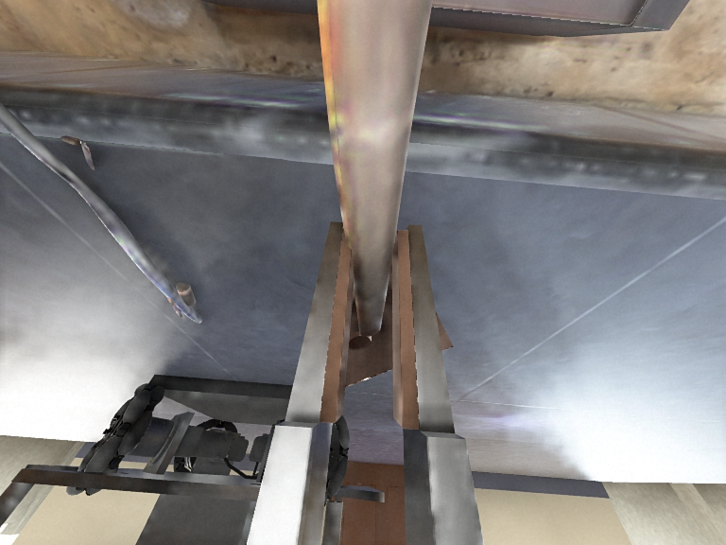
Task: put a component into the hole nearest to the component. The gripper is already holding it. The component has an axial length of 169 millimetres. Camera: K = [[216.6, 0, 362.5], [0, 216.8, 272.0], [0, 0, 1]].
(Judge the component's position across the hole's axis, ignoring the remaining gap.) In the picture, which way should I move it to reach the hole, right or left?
left
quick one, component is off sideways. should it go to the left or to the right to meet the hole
to the left
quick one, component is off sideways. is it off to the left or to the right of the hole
to the right
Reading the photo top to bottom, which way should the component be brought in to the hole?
Toward the bottom
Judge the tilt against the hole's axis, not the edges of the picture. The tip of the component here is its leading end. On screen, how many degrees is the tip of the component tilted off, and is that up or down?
11°, down
